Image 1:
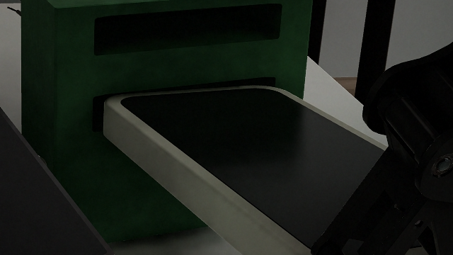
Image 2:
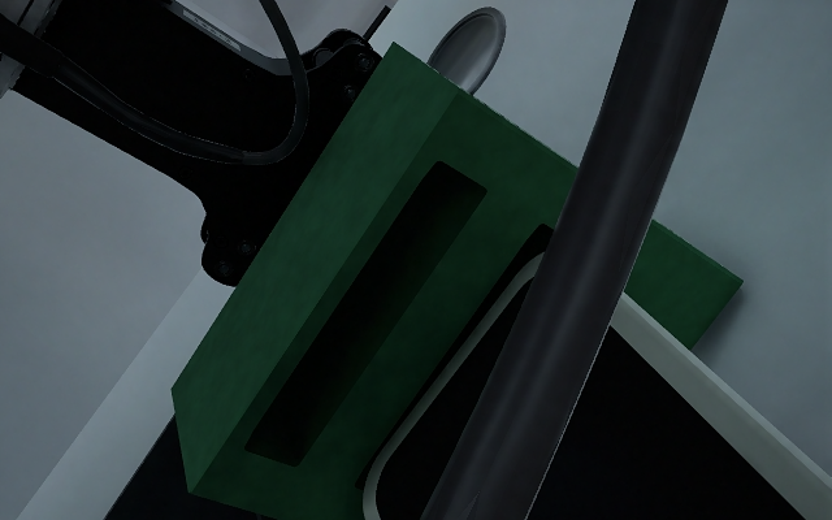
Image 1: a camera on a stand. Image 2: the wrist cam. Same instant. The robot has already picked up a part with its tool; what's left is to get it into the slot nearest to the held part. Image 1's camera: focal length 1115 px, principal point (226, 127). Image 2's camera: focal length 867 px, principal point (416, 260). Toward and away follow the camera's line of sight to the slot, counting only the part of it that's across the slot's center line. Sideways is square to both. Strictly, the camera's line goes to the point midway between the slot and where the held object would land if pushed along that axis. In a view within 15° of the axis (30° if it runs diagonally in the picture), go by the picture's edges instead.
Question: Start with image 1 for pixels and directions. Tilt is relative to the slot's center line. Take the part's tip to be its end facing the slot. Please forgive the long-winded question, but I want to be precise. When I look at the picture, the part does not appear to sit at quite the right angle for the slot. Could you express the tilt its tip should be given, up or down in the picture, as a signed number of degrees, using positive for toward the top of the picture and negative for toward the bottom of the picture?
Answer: +3.6°

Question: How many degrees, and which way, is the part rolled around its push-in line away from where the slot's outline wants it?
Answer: 2.3° clockwise.

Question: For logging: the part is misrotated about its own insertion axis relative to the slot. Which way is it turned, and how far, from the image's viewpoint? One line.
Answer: clockwise 2.3 degrees

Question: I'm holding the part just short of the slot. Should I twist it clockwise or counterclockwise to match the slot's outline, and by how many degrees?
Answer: Counterclockwise, 2.3 degrees.

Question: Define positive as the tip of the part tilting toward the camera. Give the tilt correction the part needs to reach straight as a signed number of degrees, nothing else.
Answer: 3.3

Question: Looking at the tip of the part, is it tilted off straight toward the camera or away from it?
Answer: Away

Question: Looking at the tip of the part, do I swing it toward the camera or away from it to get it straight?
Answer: Toward
